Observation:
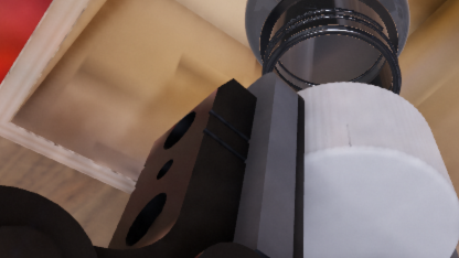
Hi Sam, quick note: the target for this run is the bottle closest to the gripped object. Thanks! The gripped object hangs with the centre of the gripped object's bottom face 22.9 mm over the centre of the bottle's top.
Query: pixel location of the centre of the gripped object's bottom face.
(340, 163)

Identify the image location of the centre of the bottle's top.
(332, 89)

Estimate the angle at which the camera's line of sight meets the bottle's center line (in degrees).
37°

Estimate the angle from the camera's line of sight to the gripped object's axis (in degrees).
41°

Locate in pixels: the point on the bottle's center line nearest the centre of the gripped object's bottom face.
(336, 161)

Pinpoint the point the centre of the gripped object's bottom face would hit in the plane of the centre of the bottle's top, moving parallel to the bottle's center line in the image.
(335, 91)

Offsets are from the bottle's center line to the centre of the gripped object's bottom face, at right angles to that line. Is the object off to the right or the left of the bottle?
It's off to the right.

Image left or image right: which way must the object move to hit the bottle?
Image left

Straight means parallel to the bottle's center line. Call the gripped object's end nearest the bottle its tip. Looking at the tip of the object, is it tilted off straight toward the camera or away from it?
Away

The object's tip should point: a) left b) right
b
